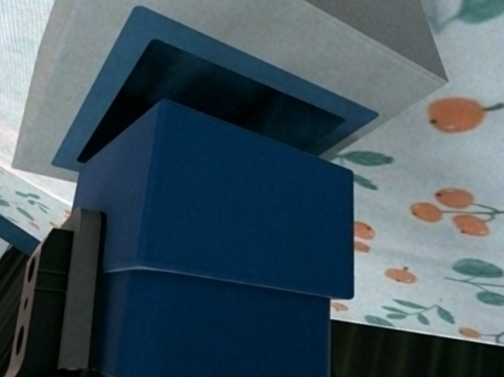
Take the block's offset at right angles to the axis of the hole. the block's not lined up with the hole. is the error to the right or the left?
to the right

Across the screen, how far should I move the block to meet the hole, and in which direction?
1 mm to the left

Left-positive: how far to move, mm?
1 mm

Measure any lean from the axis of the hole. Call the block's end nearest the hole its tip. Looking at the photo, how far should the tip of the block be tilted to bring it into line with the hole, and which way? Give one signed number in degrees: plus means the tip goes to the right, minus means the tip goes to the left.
-6°

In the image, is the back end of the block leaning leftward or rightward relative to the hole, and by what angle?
Leftward, 6°

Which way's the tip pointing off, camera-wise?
Toward the camera.

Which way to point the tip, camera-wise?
Away from the camera.

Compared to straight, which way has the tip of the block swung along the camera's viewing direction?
Toward the camera

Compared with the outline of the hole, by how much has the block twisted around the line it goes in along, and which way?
Clockwise, 2°.

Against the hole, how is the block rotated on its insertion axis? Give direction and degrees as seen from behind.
Clockwise 2°

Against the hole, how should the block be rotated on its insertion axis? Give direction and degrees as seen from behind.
Anticlockwise 2°
